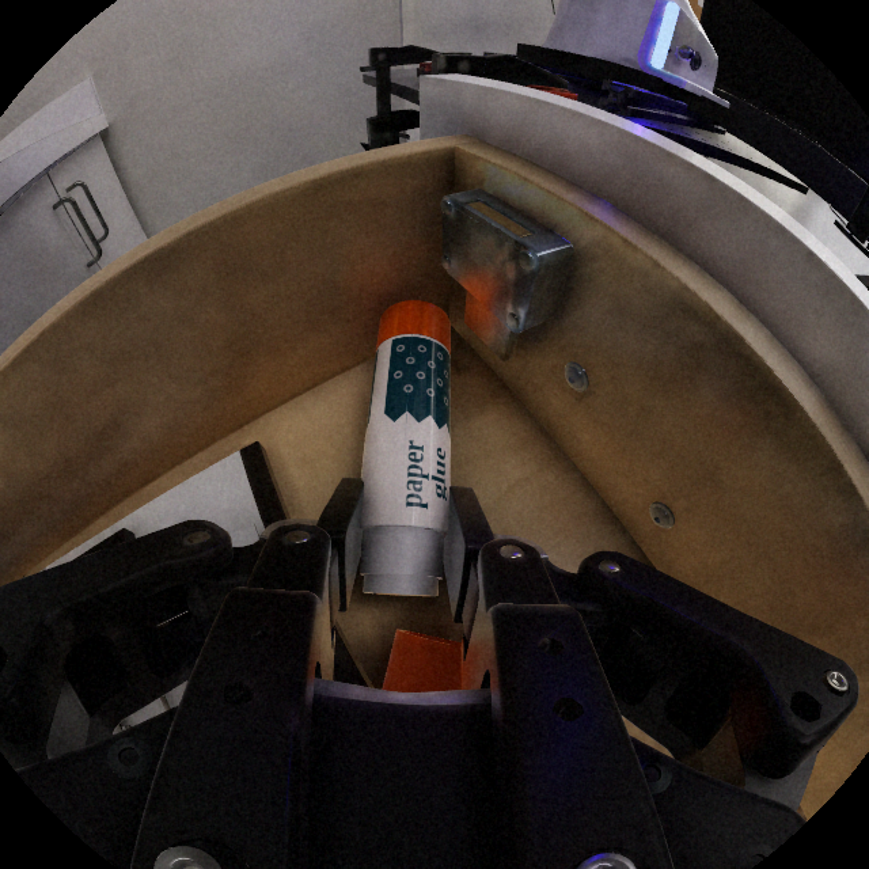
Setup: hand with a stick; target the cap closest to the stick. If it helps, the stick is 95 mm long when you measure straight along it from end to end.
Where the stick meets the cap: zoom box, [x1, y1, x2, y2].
[250, 320, 650, 720]
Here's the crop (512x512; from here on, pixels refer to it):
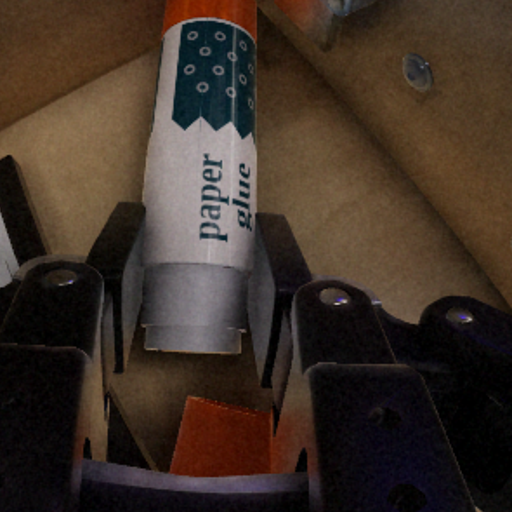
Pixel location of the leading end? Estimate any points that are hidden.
(192, 351)
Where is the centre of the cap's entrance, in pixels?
(251, 411)
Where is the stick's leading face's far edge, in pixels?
(195, 352)
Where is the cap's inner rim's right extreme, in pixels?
(307, 422)
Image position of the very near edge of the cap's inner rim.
(255, 415)
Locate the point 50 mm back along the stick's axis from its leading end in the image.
(202, 142)
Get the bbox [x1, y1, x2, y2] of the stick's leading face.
[144, 348, 240, 353]
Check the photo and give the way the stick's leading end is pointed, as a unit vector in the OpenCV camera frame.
[-0.02, 0.90, -0.44]
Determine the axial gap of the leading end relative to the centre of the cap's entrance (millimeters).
9.7 mm
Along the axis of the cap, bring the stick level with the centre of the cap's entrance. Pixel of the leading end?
(181, 394)
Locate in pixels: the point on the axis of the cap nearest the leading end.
(262, 368)
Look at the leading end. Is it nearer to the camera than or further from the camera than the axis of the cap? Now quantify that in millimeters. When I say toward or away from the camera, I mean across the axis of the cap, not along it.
Hard to tell from this view: somewhere between 14.0 mm nearer and 4.0 mm further. I'd look again from closer, or from another side.
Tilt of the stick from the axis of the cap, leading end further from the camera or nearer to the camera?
further
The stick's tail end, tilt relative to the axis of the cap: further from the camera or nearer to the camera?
nearer
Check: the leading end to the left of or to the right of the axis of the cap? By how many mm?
left, 15.3 mm
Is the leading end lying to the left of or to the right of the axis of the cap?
left
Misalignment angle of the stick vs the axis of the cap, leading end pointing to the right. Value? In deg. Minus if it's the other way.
12.6
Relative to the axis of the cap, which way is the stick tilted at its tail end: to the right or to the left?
left
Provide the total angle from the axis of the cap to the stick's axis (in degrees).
12.8°
